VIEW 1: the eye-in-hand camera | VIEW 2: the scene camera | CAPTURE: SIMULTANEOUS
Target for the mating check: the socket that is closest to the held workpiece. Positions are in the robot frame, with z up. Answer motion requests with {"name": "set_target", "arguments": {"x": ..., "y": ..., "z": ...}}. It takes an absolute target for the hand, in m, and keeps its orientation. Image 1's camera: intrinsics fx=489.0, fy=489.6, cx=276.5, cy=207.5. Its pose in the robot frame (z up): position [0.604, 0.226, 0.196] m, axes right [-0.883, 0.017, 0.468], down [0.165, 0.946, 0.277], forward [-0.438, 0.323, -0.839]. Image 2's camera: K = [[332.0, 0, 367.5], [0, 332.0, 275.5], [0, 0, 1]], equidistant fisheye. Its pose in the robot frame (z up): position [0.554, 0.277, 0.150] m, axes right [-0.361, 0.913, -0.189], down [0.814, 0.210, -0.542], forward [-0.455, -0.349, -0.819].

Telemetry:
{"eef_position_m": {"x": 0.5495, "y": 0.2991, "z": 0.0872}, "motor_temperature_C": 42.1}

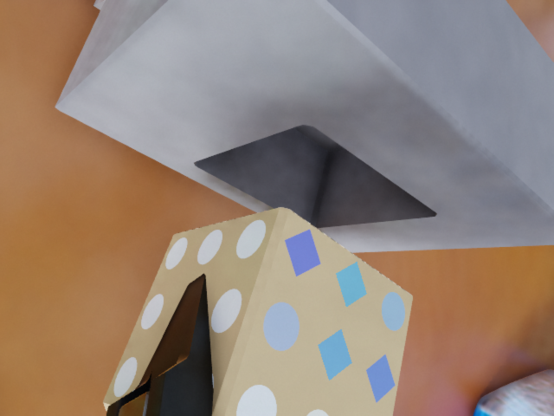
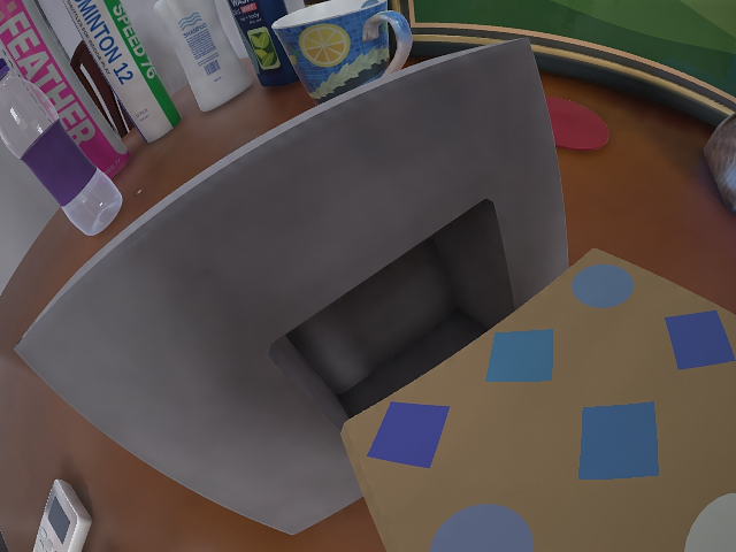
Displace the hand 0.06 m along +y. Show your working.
Now at {"x": 0.5495, "y": 0.2991, "z": 0.0872}
Move by {"x": 0.0000, "y": 0.0600, "z": 0.0000}
x: 0.5495 + 0.0000 = 0.5495
y: 0.2991 + 0.0600 = 0.3591
z: 0.0872 + 0.0000 = 0.0872
Answer: {"name": "set_target", "arguments": {"x": 0.5495, "y": 0.3591, "z": 0.0872}}
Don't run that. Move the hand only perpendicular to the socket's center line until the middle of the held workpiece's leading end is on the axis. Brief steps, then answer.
Now at {"x": 0.5495, "y": 0.2991, "z": 0.0872}
Move by {"x": 0.0018, "y": -0.0040, "z": 0.0051}
x: 0.5495 + 0.0018 = 0.5513
y: 0.2991 - 0.0040 = 0.2951
z: 0.0872 + 0.0051 = 0.0923
Answer: {"name": "set_target", "arguments": {"x": 0.5513, "y": 0.2951, "z": 0.0923}}
